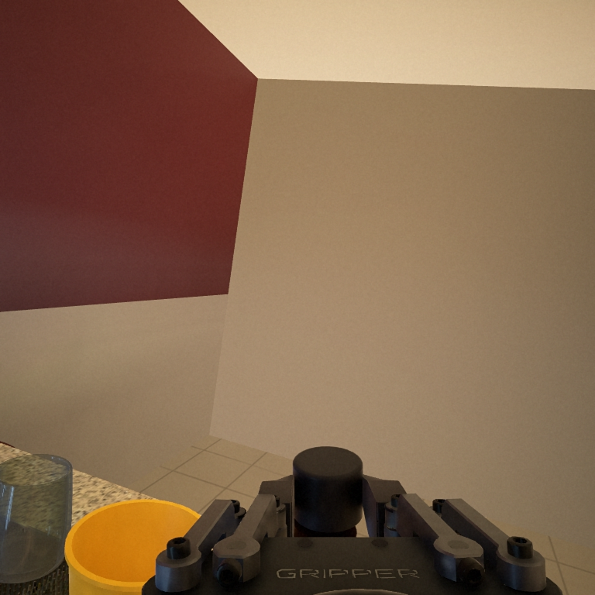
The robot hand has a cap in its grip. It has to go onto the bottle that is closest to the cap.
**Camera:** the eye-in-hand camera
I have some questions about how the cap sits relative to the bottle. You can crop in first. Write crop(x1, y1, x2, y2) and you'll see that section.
crop(260, 440, 410, 590)
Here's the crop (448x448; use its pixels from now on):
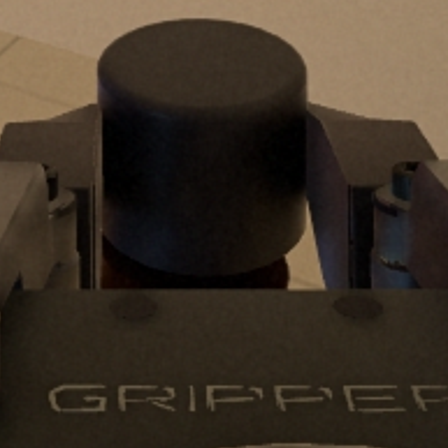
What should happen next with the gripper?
Tilt the cap's top 9° right and 3° farther from the camera, pivoting on its lower end. Move the cap 4.7 mm closer to the camera. Then guide it straight on.
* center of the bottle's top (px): [195, 249]
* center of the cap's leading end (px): [201, 212]
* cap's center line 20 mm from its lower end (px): [201, 86]
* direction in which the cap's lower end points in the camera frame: [0.01, 0.99, 0.13]
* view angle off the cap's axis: 59°
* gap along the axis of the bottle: 3.2 mm
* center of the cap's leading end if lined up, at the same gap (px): [198, 229]
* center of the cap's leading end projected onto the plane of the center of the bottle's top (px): [198, 232]
